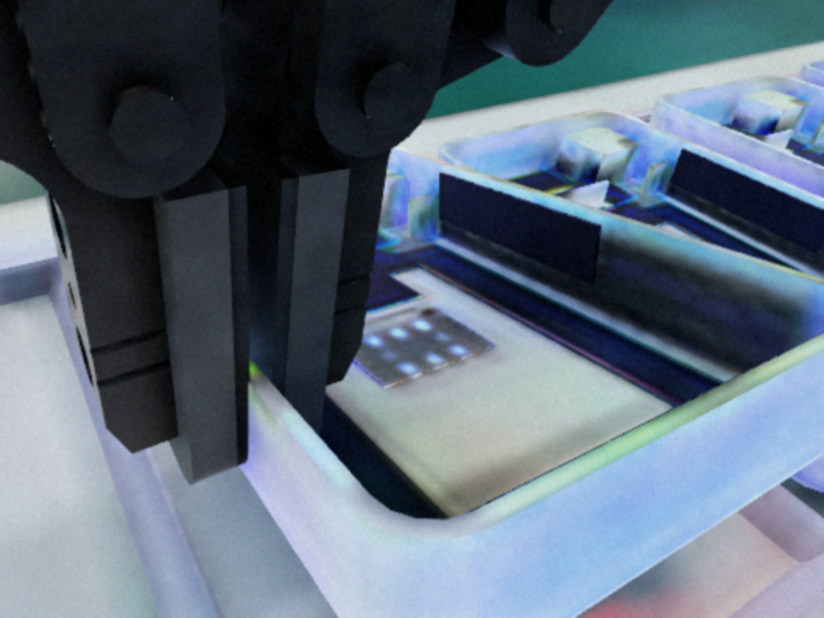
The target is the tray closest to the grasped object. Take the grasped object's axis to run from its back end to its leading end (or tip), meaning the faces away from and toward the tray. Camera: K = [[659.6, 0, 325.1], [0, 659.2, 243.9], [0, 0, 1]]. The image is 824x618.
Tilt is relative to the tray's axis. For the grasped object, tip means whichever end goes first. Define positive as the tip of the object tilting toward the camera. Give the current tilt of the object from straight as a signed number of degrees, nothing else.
11
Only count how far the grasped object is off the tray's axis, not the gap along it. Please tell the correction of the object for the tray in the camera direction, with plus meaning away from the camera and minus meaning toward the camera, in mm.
+3.4 mm
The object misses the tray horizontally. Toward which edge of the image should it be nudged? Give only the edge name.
left
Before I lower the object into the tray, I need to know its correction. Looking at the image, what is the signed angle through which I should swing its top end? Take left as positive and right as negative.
-7°
